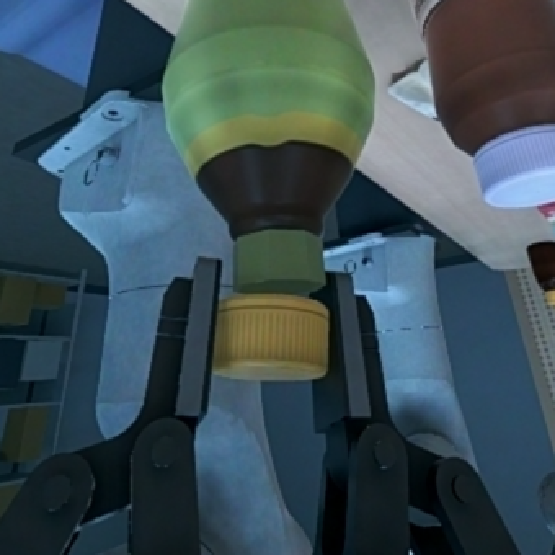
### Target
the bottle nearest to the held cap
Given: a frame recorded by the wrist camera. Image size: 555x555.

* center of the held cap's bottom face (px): [270, 308]
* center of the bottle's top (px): [279, 288]
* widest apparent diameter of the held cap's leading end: 116 px
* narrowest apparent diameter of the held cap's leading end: 28 px
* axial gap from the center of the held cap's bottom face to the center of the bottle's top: 5.1 mm
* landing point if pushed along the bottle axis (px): [270, 288]

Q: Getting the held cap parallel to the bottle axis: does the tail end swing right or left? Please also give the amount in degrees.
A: 4.6 degrees right

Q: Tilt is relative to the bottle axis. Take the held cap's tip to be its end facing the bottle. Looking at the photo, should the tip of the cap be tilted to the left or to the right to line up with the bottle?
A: To the left.

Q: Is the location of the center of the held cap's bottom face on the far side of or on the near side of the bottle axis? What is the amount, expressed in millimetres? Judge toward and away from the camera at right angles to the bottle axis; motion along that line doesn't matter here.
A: Can't tell exactly from this view: probably between 8.0 mm to the near side and 3.0 mm to the far side. A closer look or another angle would help.

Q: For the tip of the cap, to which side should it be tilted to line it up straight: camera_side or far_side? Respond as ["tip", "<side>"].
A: ["tip", "camera_side"]

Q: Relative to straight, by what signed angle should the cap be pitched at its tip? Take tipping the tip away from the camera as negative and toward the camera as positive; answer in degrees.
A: +5.4°
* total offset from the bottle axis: 2.5 mm
